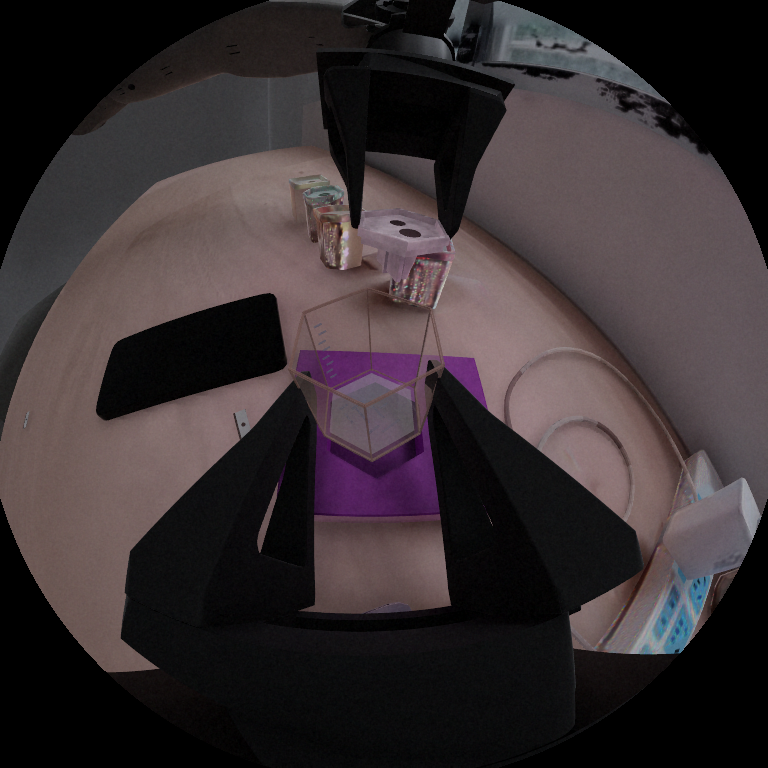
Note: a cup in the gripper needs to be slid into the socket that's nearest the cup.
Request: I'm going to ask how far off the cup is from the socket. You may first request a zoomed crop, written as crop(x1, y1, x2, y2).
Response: crop(280, 310, 490, 520)
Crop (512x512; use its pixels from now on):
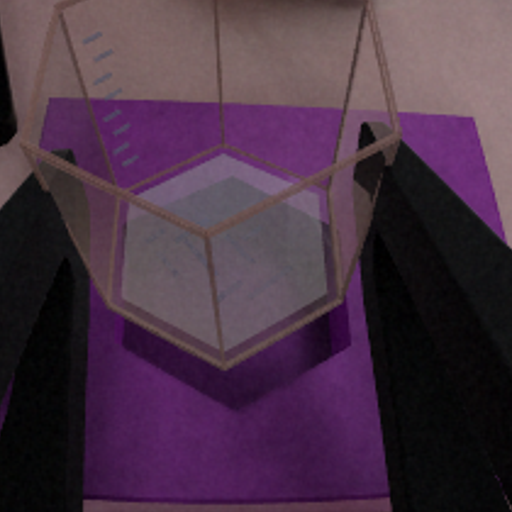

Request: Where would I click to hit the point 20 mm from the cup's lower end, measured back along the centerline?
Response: (218, 177)

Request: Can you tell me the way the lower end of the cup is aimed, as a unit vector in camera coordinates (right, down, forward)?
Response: [0.00, 0.58, 0.81]

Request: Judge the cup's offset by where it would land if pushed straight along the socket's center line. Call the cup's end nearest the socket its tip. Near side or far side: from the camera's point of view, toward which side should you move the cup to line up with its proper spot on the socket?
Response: Near side

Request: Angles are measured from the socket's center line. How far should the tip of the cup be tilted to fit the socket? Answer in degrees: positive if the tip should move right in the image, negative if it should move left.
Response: -6°

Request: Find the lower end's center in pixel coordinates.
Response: (223, 247)

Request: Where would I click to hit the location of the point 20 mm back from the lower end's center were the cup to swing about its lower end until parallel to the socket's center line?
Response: (232, 179)

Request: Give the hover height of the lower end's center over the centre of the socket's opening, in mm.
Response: 6.4

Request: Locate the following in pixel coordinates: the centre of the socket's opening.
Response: (233, 283)
